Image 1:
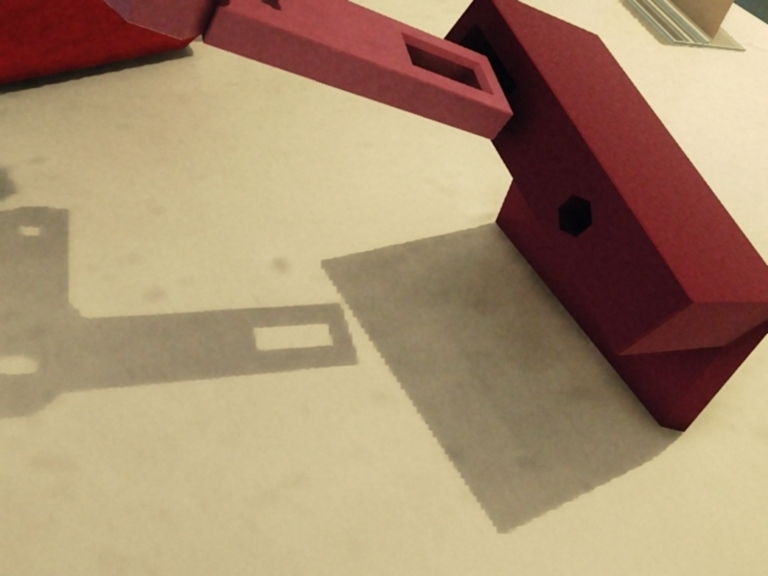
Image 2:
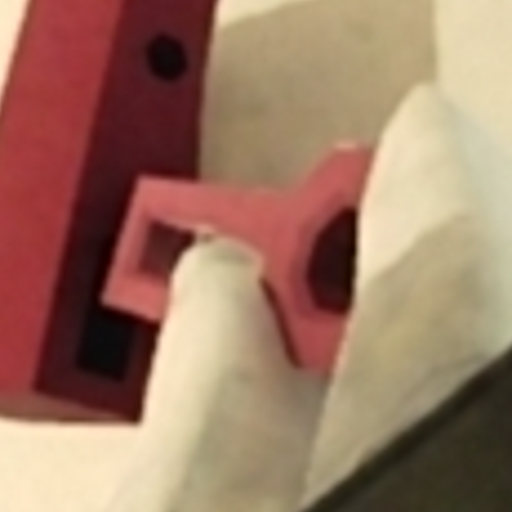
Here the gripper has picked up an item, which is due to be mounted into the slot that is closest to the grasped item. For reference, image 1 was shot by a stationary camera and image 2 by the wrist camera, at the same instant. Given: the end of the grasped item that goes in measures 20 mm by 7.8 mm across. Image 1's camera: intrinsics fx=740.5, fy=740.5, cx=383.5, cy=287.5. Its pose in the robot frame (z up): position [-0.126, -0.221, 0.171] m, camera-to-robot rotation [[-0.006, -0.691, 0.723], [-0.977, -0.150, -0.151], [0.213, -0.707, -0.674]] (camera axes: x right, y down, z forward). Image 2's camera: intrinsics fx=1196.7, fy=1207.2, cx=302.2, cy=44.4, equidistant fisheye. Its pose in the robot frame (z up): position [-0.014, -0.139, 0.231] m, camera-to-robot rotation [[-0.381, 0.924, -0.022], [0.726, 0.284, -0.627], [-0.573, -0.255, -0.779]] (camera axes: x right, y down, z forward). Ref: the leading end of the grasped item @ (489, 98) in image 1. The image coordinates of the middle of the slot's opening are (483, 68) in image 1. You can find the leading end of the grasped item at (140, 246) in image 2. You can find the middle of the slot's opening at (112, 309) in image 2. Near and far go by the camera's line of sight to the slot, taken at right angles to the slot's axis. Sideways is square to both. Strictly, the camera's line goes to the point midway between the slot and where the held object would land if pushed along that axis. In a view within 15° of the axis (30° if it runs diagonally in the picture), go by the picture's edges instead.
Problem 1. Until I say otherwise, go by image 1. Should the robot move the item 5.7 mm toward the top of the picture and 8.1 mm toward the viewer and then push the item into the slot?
Not yet. That move goes the wrong way. Tilt the item's rear end 4 deg toward the bottom of the picture and 13 deg toward the viewer, pivoting on its leading end. Shift the item 5.7 mm toward the top of the picture and 8.1 mm away from the viewer. Then push it straight in.
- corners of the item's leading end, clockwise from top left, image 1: (487, 56), (514, 114), (492, 141), (467, 83)
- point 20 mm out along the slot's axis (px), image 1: (420, 48)
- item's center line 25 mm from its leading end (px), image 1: (393, 62)
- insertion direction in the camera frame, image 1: [0.75, 0.01, 0.66]
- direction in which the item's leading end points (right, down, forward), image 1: [0.85, 0.16, 0.51]
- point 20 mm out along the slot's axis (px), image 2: (182, 295)
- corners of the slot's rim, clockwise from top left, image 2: (102, 235), (150, 253), (124, 383), (73, 367)
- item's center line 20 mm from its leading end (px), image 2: (212, 260)
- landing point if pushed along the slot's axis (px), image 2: (128, 249)
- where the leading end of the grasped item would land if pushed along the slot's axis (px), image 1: (500, 101)
